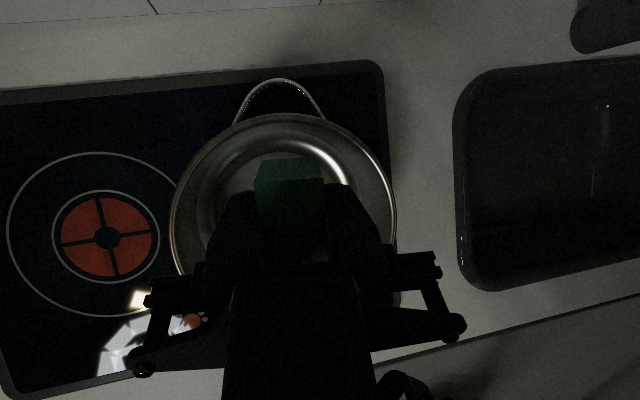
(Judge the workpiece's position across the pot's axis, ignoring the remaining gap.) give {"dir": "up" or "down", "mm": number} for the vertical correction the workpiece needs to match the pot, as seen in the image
{"dir": "down", "mm": 20.9}
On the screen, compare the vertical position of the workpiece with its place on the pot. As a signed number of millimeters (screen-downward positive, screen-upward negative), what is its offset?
-20.9 mm
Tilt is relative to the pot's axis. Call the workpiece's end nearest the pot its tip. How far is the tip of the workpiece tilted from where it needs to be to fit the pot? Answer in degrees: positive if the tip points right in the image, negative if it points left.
+6°
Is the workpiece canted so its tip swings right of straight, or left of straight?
Right
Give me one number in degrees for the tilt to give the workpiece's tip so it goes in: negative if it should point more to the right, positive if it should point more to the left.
+6°
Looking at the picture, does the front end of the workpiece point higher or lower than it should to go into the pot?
higher
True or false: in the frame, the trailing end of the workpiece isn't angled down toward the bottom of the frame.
False
